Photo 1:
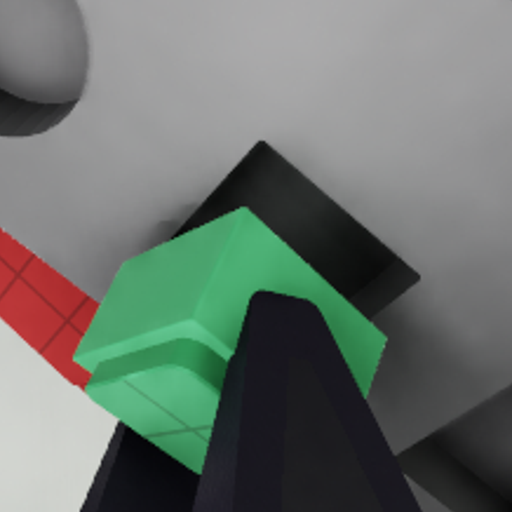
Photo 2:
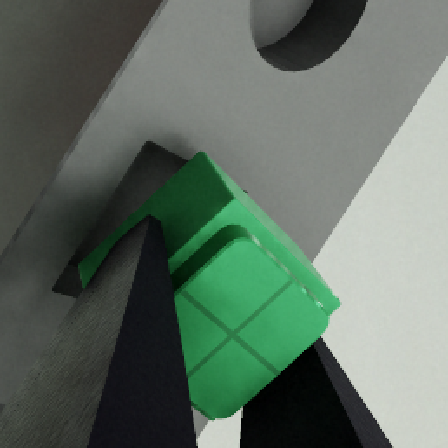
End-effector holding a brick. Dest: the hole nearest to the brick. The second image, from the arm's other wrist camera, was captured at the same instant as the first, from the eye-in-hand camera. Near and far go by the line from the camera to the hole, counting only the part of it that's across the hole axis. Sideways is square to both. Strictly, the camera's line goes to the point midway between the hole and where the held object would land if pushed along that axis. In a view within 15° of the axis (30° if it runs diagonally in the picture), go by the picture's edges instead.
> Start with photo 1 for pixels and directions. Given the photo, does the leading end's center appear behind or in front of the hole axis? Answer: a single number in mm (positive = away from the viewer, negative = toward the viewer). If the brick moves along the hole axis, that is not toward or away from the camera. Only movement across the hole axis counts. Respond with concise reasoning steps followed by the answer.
Photo 1: leading end at [249, 299], hole at [276, 272]
Photo 2: leading end at [192, 256], hole at [157, 238]
Let g be the gap along the axis, d the offset away from photo 1's camera, and s the offset to the right in photo 1
s ≈ -2.3 mm
In photo 1 it looks 5.4 mm out along the axis: 0.58 g + 0.82 d + 0.01 s = 5.4
In photo 2 it looks 7.3 mm out along the axis: 0.75 g - 0.54 d + 0.39 s = 7.3
Solving: g = 10.4 mm, d = -0.7 mm
Answer: -0.7
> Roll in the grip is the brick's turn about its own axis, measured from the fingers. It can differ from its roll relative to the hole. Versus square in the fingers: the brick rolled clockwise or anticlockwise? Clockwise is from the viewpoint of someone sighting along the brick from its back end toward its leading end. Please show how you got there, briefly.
Across its leading end, its midline runs from [177, 236] to [315, 355]
Square in the fingers, that would run from [167, 242] to [326, 351]
So it's rolled about 10° clockwise
Answer: clockwise
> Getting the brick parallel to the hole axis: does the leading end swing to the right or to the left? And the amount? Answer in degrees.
0°
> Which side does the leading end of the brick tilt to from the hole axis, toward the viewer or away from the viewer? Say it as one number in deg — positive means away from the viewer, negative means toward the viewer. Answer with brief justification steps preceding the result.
Leading end at [249, 299]
20 mm back along its center line: [202, 406]
If it were straight, that would be at [214, 379]
The difference has a component of 35.5 px away from the viewer
At about 4.99 px/mm, that's 35.5 / 4.99 = 7.1 mm
Its back end leans asin(7.1 / 20) = 21° that way, so its leading end points toward the viewer
Answer: -21
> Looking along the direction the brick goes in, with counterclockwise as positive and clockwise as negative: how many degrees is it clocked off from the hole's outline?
-11°
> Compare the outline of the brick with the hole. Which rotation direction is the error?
Clockwise
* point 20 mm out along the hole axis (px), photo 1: [246, 344]
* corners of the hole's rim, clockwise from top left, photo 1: [261, 137], [423, 277], [289, 382], [144, 268]
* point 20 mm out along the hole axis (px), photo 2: [216, 296]
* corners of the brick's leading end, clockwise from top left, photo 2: [76, 265], [201, 148], [299, 247], [184, 353]
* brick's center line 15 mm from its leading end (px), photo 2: [215, 302]
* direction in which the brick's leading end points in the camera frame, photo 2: [-0.25, -0.33, 0.91]
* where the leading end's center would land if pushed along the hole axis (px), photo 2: [163, 228]
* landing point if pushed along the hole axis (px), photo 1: [265, 264]
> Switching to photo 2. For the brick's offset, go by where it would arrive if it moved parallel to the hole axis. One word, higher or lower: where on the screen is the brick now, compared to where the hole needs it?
higher
